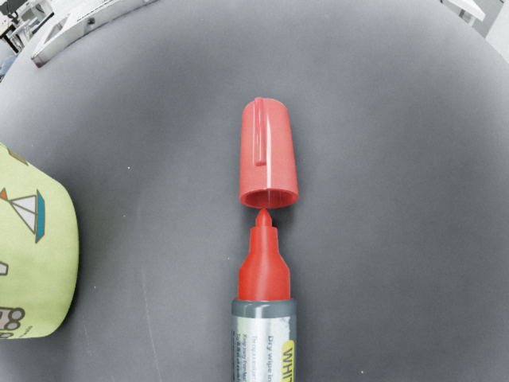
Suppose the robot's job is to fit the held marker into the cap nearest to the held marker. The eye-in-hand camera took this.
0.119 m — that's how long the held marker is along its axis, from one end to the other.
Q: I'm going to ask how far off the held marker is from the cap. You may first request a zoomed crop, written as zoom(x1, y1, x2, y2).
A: zoom(190, 160, 350, 320)
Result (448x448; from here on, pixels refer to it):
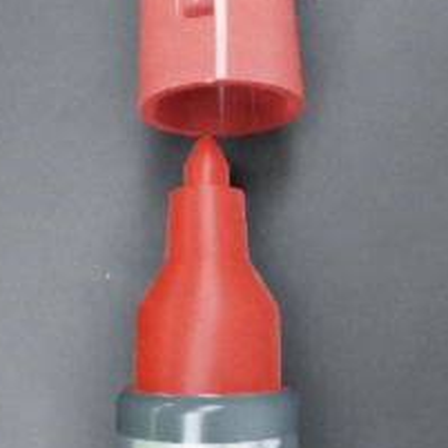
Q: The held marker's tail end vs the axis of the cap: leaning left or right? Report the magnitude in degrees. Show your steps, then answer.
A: Leading end at [206, 136]
20 mm back along its center line: [207, 326]
If it were straight, that would be at [210, 326]
The difference has a component of 3.0 px left
At about 10.07 px/mm, that's 3.0 / 10.07 = 0.3 mm
Its tail end leans asin(0.3 / 20) = 1° that way, so its leading end points right
Answer: Left, 1 deg
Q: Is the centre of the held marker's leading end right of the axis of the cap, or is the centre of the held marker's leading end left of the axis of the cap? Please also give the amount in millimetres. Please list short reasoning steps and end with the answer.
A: Leading end at [206, 136], cap at [221, 112]
Gap along the axis ≈ 2.7 mm
Pushed straight in, it lands at [205, 112]
Its miss has a component of 15.8 px left
Scale that way ≈ 9.25 px/mm
Offset = 15.8 / 9.25 = 1.7 mm
Answer: Left, 1.7 mm
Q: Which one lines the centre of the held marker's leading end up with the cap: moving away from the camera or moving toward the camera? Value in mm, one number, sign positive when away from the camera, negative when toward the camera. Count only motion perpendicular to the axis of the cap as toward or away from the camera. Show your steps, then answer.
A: Leading end at [206, 136], cap at [221, 112]
Gap along the axis ≈ 2.7 mm
Pushed straight in, it lands at [205, 112]
Its miss has a component of 0.8 px toward the camera
Scale that way ≈ 3.12 px/mm
Offset = 0.8 / 3.12 = 0.3 mm
Answer: 0.3
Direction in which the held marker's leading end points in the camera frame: [0.00, -0.93, 0.38]
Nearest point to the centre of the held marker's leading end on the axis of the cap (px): [222, 136]
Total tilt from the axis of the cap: 1 deg
